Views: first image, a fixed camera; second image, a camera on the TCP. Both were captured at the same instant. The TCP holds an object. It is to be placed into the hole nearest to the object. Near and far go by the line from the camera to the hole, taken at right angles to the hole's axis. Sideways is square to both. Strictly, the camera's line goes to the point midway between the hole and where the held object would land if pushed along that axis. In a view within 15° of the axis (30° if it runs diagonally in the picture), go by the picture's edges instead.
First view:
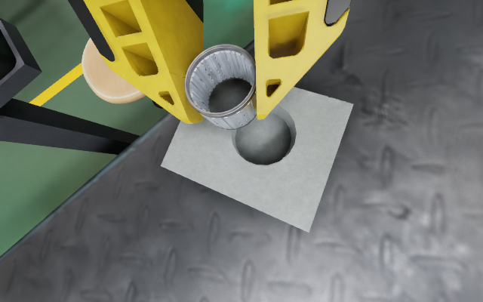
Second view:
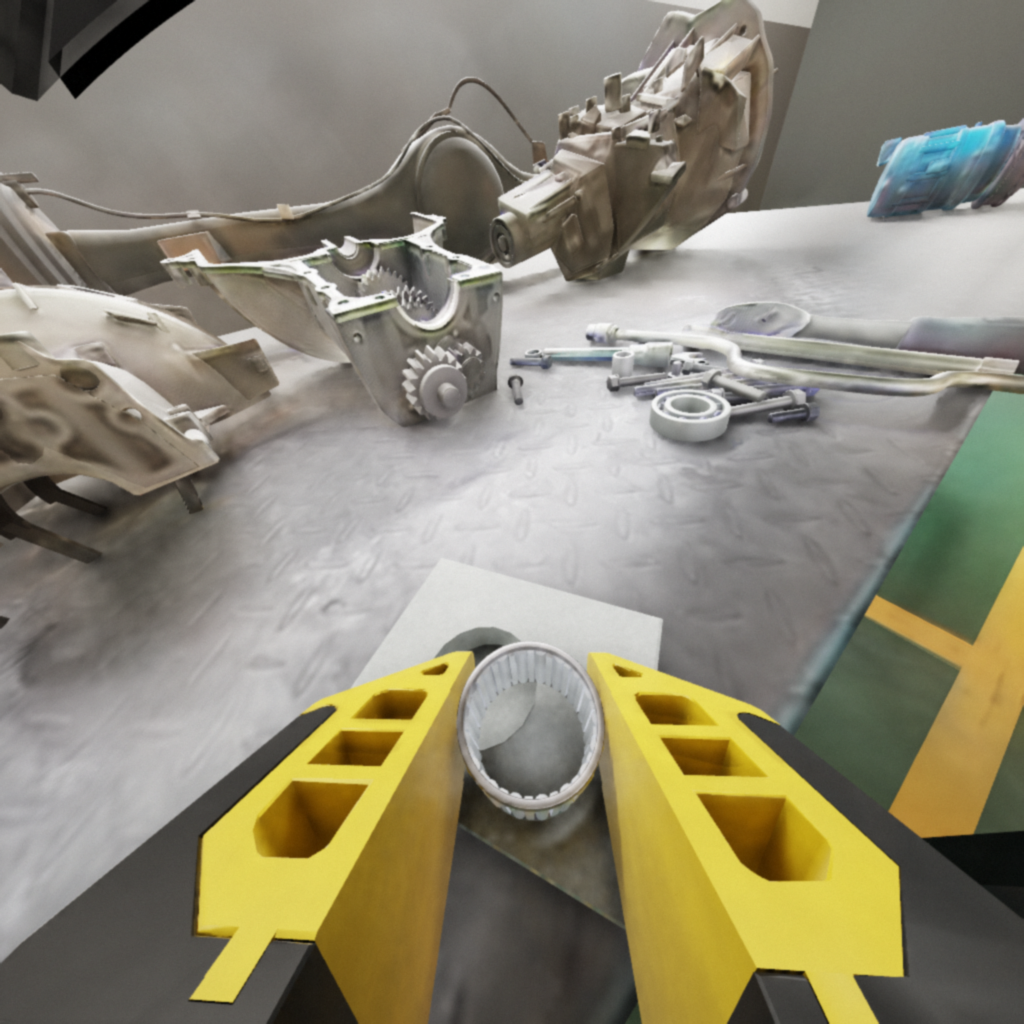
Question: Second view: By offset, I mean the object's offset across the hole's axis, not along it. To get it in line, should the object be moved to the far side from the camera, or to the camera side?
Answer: To the far side from the camera, 22.5 mm.
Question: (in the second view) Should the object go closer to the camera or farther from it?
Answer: Farther
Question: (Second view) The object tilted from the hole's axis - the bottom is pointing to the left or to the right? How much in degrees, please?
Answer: left, 4 degrees
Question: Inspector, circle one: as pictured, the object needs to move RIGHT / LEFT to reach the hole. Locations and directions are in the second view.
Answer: Left
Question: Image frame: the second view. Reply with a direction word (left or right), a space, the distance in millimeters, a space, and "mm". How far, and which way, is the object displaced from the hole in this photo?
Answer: right 6.5 mm
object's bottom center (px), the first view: (232, 102)
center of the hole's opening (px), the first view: (262, 132)
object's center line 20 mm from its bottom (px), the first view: (220, 82)
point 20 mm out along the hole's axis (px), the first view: (263, 121)
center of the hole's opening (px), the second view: (479, 680)
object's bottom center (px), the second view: (531, 739)
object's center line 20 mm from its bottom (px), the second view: (529, 715)
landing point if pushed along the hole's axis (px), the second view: (532, 743)
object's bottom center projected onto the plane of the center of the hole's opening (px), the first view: (234, 106)
